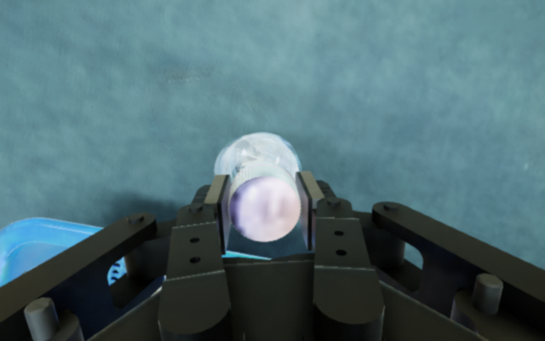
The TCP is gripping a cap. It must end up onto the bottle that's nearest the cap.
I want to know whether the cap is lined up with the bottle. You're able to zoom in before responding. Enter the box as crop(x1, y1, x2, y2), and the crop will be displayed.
crop(200, 130, 320, 250)
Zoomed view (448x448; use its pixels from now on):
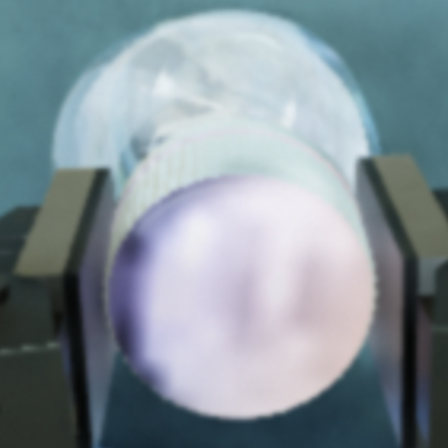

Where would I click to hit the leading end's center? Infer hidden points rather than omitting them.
[237, 237]

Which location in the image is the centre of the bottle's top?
[216, 218]

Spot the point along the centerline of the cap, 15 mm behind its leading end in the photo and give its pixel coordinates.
[240, 283]

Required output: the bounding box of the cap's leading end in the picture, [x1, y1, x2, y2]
[113, 118, 360, 348]

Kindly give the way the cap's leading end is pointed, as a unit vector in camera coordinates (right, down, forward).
[-0.05, -0.30, 0.95]

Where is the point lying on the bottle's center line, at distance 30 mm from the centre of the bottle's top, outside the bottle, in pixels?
[212, 268]

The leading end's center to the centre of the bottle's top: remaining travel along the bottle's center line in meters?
Unclear from nearly end-on: probably 0.000 to 0.010 m. A look from the side would help.

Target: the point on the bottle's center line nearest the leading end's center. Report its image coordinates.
[215, 223]

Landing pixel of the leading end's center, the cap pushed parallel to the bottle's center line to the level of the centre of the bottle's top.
[237, 231]

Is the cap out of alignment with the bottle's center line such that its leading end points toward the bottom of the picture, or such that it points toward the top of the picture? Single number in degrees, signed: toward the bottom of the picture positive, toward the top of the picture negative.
-10.4

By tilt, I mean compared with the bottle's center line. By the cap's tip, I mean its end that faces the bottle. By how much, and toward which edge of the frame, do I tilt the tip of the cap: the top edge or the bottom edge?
10.4° toward the bottom edge

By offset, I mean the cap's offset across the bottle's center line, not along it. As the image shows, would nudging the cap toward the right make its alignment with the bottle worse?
Yes

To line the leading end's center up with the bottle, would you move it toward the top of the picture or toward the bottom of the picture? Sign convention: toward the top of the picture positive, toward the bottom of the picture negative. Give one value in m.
0.002

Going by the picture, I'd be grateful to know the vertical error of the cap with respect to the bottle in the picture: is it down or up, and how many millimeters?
Down, 2 mm
